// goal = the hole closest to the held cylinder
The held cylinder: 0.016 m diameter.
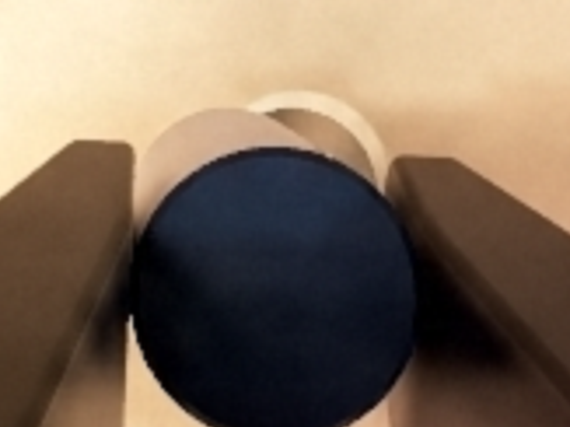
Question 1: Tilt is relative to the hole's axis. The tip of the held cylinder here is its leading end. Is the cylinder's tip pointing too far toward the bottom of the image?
No
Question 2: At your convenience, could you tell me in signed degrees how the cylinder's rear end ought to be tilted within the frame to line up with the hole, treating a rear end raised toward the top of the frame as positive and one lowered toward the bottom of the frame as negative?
+8°
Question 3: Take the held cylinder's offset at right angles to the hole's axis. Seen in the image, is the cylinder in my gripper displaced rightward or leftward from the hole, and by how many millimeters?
Leftward, 6.8 mm
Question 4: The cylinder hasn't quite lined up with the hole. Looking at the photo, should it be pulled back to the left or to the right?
It should be pulled back to the right.
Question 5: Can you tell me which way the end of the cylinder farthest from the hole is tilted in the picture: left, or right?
Right
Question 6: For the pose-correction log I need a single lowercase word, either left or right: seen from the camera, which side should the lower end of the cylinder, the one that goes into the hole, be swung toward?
right
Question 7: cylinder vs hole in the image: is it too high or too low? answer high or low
low
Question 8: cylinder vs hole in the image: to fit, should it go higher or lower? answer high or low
high
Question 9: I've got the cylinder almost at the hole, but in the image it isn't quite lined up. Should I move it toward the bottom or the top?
top
